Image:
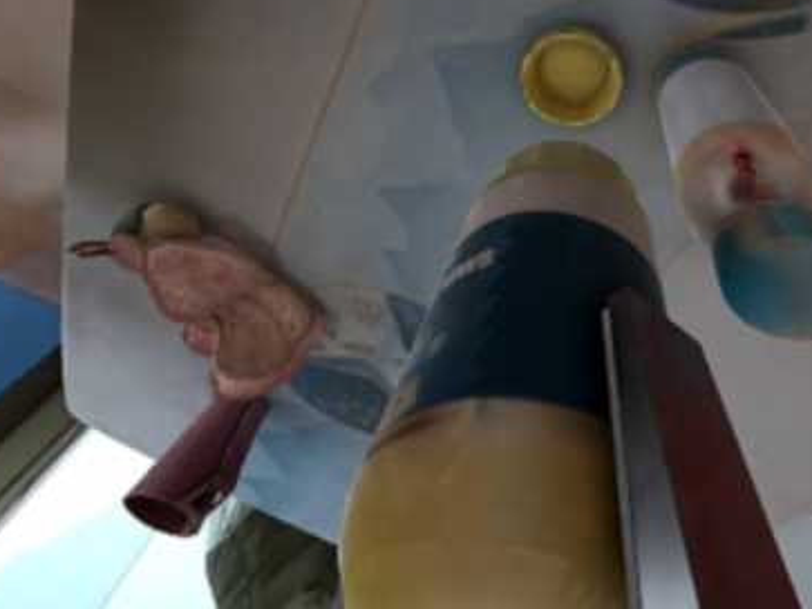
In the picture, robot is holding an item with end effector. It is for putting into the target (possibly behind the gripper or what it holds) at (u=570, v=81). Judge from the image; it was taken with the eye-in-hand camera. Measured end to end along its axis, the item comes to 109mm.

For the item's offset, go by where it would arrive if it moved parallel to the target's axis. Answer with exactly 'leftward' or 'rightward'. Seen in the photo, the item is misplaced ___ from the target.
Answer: rightward
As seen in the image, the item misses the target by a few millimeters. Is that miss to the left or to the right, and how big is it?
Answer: To the right, 5.6 mm
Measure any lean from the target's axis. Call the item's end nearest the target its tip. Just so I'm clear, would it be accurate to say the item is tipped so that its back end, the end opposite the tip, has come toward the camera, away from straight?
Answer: Yes
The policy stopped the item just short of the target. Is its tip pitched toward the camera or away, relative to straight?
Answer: Its tip is pitched away from the camera.
